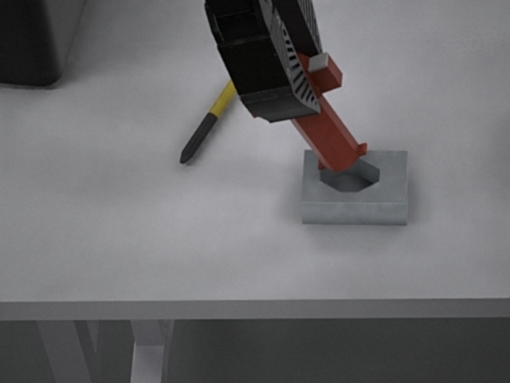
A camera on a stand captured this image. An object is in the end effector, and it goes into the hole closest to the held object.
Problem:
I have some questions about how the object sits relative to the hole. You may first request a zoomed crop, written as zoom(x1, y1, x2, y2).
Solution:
zoom(290, 70, 430, 210)
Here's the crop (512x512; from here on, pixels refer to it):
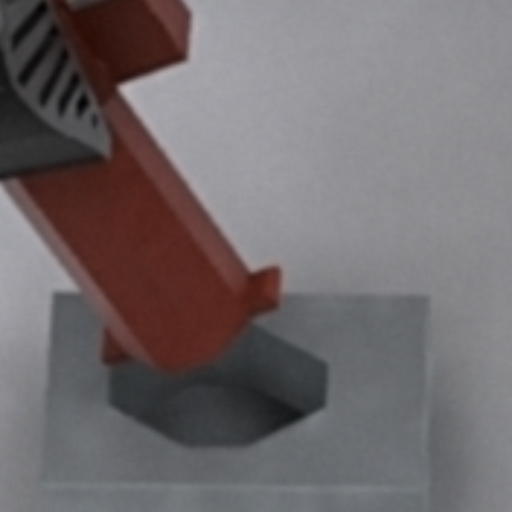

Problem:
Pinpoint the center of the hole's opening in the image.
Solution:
(217, 384)

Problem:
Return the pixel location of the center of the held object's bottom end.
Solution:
(198, 324)

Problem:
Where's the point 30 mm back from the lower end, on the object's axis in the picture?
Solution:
(98, 189)

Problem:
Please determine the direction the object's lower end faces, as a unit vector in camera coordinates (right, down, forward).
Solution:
[0.51, 0.63, 0.59]

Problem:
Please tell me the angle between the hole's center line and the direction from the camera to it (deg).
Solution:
38 degrees

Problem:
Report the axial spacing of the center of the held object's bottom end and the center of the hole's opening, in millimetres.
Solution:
11 mm

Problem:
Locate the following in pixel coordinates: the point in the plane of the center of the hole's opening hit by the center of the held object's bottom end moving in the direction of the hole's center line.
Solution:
(200, 371)

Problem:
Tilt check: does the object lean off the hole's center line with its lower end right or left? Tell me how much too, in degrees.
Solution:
right, 26 degrees

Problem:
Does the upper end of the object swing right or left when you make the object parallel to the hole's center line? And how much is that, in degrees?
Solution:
right, 26 degrees

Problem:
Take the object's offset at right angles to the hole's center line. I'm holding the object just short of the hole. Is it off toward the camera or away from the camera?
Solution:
It's off away from the camera.

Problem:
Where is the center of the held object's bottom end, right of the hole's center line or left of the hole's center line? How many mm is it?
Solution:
left, 2 mm

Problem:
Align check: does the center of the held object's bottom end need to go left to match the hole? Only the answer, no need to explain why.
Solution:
no

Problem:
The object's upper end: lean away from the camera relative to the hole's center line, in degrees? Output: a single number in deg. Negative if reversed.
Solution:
9

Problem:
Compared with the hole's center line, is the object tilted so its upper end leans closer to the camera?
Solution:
no
